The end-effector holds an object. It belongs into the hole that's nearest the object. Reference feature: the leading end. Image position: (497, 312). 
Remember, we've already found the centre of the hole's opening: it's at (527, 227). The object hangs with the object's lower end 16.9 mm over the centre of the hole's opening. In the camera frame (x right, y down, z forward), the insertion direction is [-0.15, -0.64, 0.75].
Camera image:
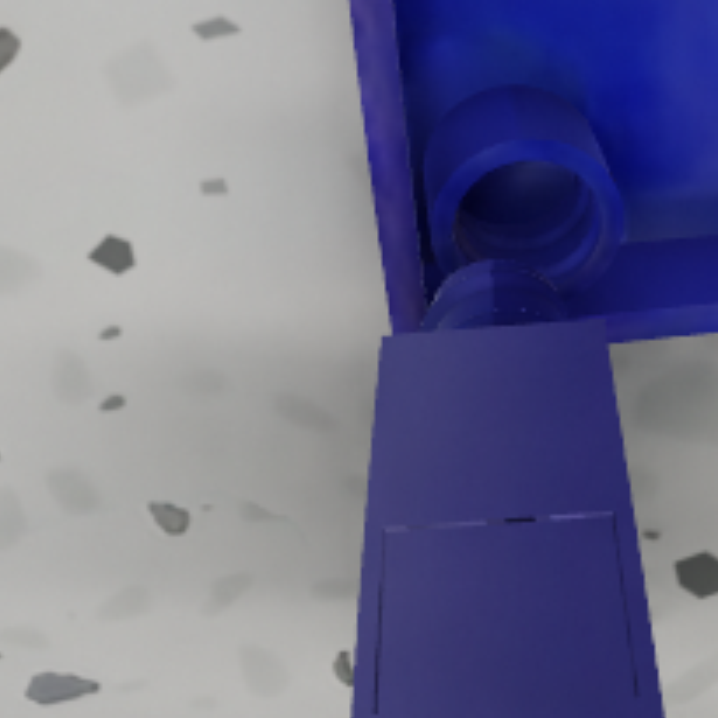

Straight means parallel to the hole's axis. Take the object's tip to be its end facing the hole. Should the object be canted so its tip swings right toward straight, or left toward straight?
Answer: Left
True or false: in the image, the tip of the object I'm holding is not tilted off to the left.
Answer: True
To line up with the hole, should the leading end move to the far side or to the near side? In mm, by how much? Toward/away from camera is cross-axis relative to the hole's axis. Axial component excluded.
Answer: 4 mm to the near side
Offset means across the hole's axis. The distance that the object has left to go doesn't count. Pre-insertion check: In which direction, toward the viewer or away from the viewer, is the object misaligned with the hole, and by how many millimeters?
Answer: Away from the viewer, 4 mm
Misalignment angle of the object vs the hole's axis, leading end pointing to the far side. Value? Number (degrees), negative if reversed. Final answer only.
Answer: -1.8
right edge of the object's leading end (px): (561, 300)
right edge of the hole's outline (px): (601, 211)
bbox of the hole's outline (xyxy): [452, 159, 602, 292]
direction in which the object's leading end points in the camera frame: [-0.07, -0.68, 0.73]
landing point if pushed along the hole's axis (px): (487, 260)
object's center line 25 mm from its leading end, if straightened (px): (515, 404)
